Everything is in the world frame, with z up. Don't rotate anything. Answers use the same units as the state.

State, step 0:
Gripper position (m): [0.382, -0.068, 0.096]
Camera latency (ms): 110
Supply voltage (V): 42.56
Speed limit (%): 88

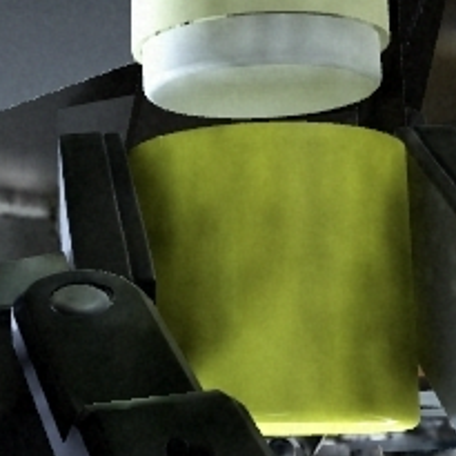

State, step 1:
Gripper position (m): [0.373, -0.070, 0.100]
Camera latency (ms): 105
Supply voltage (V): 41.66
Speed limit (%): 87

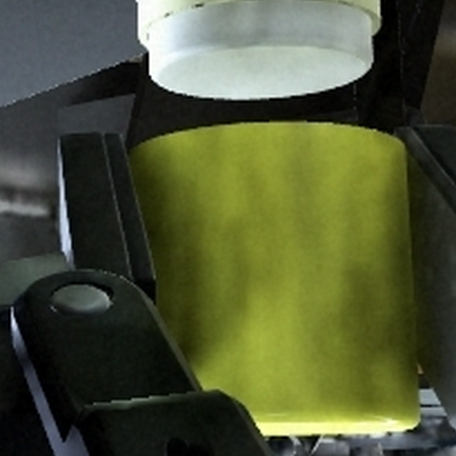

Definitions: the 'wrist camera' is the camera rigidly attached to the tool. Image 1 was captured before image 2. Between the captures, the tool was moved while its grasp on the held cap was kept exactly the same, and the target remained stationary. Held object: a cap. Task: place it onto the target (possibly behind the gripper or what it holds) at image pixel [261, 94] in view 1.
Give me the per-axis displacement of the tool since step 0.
[-0.009, -0.002, 0.004]
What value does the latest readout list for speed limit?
87%
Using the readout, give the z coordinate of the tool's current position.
0.100 m
